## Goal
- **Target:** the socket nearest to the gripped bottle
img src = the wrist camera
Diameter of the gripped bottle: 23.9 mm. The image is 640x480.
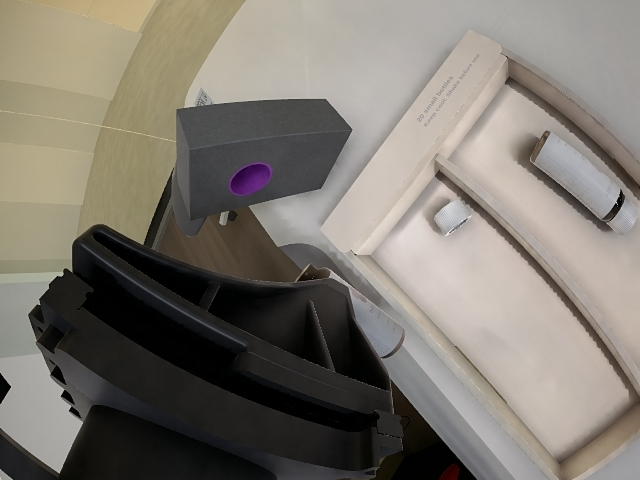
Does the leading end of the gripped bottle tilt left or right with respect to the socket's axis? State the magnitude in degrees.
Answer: Left, 23°
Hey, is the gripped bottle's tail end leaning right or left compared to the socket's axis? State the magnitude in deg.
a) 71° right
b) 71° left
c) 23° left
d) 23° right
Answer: d
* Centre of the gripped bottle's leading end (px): (301, 274)
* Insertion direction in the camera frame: [-0.49, -0.81, 0.32]
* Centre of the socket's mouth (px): (250, 179)
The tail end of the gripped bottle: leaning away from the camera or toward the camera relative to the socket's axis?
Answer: Away
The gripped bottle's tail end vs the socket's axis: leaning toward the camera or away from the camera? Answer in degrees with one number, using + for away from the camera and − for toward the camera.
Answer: 22
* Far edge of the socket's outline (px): (256, 190)
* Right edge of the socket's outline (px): (269, 169)
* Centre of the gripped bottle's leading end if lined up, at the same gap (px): (301, 274)
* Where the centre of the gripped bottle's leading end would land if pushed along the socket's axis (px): (250, 179)
